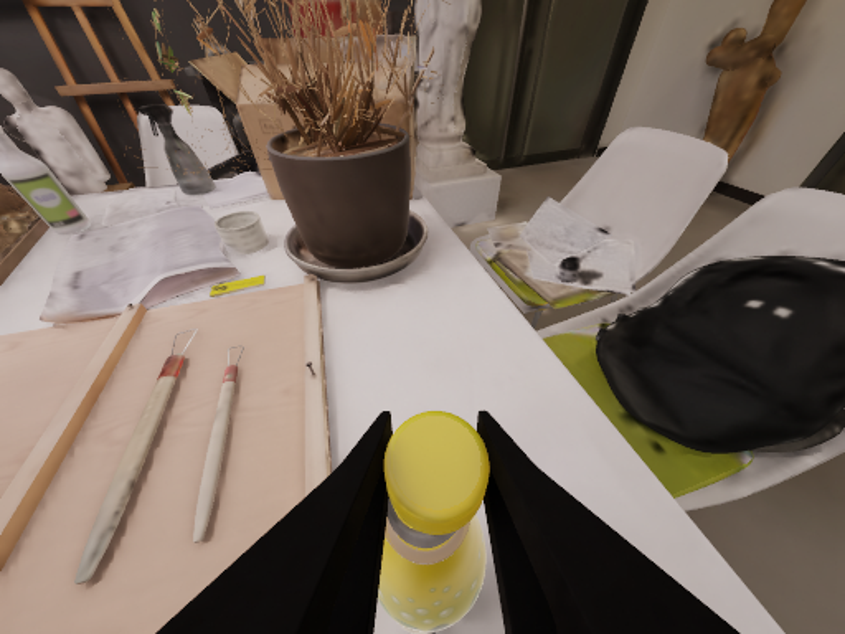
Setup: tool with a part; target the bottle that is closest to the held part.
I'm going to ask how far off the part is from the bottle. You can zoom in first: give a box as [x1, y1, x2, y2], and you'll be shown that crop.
[310, 380, 510, 580]
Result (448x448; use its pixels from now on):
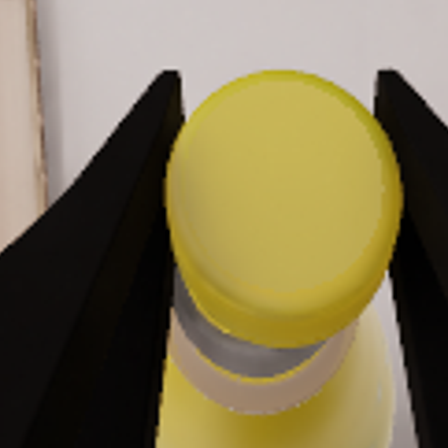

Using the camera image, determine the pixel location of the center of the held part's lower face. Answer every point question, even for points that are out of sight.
(281,217)

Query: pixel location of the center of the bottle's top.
(257,250)

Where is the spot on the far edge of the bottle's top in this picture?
(260,159)

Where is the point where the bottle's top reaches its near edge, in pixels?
(254,359)

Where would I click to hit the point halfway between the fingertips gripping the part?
(278,100)

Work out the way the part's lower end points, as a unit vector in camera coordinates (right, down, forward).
[0.02, 0.67, 0.74]

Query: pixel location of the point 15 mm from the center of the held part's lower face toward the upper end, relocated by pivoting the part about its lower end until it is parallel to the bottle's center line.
(283,174)

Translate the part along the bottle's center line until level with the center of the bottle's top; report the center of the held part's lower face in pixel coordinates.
(281,224)

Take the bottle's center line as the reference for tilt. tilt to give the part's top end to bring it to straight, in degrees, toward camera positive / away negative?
-4°

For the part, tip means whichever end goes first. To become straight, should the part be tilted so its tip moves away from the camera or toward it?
It should be tilted so its tip moves toward the camera.

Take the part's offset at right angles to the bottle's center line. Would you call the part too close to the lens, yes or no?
No

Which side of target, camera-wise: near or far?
Far.

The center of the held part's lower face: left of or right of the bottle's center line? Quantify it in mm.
Right, 3.3 mm

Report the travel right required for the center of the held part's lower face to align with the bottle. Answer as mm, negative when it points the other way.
-3.3
